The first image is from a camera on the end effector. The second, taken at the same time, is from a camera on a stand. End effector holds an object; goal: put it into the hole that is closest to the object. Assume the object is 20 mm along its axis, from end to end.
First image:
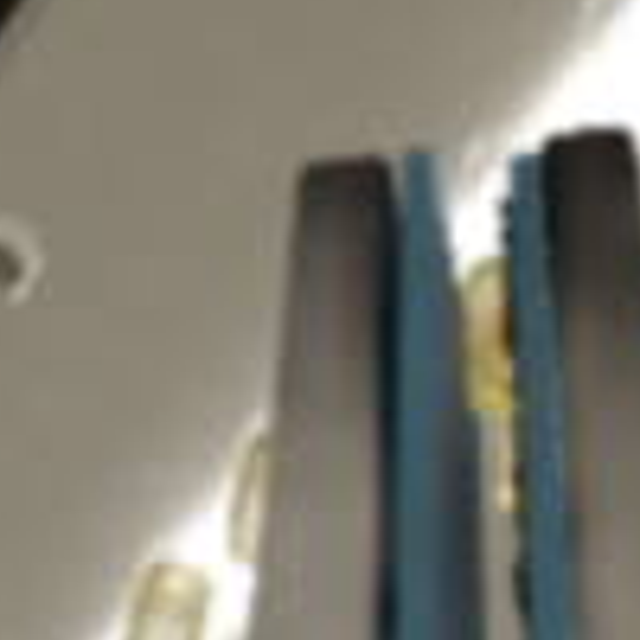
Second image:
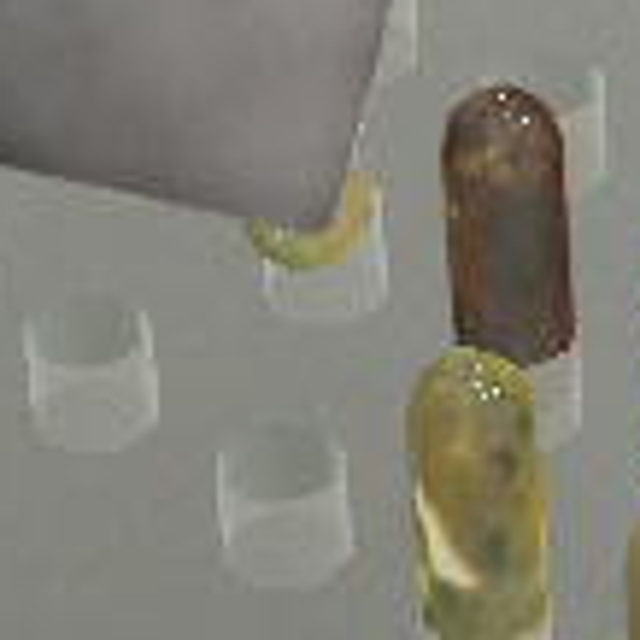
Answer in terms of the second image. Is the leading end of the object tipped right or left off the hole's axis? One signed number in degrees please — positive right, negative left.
2
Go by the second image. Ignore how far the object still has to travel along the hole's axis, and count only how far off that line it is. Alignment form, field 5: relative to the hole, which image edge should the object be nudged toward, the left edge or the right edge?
Left edge
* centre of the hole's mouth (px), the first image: (505, 187)
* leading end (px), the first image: (500, 280)
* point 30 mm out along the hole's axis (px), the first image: (501, 348)
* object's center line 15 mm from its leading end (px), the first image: (496, 361)
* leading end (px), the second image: (307, 259)
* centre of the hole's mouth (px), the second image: (279, 462)
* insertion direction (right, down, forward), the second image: [0.08, 0.84, 0.54]
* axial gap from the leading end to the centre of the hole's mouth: 12.9 mm
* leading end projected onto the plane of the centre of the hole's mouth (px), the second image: (325, 470)
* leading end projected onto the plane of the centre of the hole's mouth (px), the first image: (502, 215)
